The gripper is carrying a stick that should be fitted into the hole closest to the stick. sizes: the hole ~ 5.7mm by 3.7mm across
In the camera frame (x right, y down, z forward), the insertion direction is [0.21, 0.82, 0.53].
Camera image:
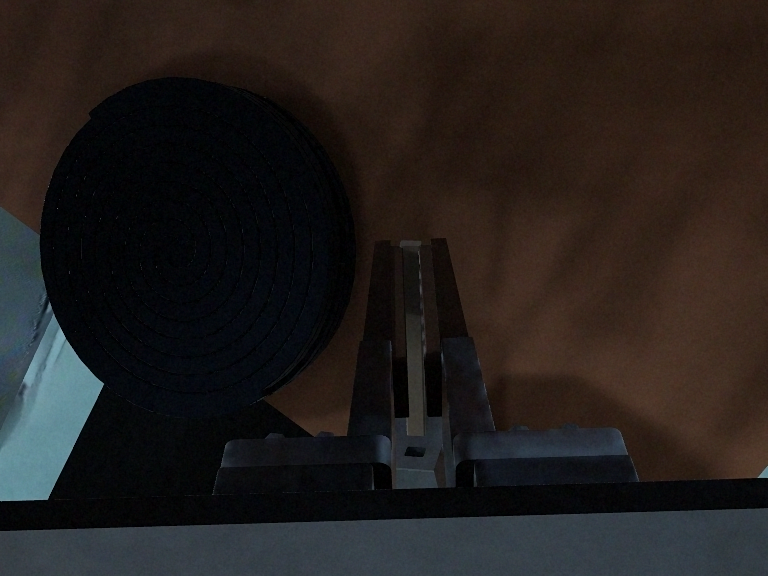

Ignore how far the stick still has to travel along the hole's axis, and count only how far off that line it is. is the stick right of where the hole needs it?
yes

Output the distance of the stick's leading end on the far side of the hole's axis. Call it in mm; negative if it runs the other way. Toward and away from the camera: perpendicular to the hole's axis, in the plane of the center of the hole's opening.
-2.4

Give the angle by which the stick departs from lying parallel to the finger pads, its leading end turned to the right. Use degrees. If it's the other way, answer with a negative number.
0

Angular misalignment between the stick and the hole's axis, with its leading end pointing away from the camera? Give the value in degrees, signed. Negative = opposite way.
-4

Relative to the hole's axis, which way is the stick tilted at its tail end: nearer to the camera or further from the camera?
Further

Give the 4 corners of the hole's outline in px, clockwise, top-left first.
(407, 446), (426, 447), (423, 457), (403, 455)

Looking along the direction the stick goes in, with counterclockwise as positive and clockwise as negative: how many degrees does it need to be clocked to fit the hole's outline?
-10°

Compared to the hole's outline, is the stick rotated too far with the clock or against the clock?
against

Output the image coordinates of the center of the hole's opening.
(415, 451)

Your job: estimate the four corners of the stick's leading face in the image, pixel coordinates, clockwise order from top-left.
(408, 428), (426, 429), (425, 436), (406, 435)

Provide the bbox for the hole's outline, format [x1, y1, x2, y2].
[403, 446, 426, 457]

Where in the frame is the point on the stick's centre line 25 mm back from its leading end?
(414, 354)

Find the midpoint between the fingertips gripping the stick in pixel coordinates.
(411, 269)

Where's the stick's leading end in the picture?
(416, 432)

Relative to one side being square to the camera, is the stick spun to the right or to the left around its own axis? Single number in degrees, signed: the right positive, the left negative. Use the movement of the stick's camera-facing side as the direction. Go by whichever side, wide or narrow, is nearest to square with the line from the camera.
-7

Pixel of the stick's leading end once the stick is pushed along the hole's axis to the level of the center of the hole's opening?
(422, 456)

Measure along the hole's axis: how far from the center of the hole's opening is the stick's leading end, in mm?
9.0 mm

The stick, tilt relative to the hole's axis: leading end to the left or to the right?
Left

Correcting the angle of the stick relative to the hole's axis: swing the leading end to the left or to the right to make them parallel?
Right

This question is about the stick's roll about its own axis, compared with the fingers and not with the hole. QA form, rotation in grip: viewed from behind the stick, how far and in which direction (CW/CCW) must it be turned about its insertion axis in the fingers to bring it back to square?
8° CCW

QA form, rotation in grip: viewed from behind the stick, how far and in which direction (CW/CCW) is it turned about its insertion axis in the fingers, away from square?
8° CW
